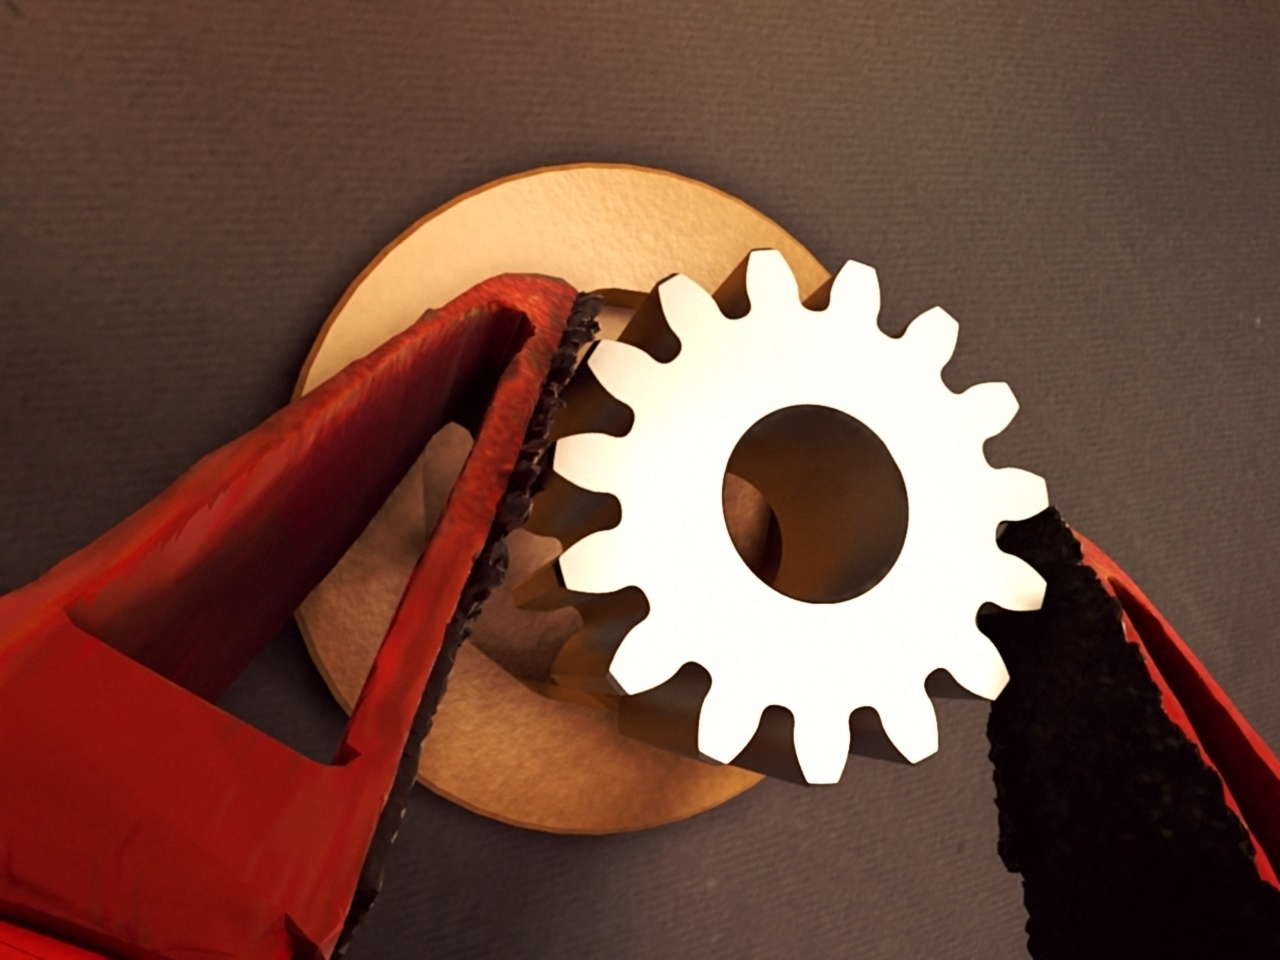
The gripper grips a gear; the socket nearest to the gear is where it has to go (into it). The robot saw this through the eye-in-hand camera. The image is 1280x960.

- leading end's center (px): (712, 543)
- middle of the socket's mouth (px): (634, 500)
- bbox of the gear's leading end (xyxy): [507, 349, 896, 757]
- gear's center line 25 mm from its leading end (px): (816, 502)
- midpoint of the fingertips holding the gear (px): (768, 484)
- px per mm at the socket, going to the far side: 8.2
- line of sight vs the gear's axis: 20 degrees
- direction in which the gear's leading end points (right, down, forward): [-0.25, 0.19, 0.95]

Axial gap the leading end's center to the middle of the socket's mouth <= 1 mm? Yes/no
no
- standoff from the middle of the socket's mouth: 12.2 mm
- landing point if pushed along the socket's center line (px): (665, 535)

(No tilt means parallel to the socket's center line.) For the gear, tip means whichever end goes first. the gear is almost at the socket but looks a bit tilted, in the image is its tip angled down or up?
its tip is angled down.

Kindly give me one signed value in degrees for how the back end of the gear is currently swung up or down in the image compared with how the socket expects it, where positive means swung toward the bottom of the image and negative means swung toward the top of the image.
-11°

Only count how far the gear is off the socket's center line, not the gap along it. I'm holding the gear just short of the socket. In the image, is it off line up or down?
down

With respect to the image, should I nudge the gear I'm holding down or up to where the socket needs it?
up

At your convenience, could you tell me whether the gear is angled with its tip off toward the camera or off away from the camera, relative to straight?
Away

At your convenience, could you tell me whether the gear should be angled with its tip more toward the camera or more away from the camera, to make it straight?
Toward

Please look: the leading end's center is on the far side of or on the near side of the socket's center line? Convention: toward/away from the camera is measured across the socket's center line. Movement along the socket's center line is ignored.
far side

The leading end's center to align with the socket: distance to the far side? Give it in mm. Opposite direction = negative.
-4.3
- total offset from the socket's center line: 5.5 mm
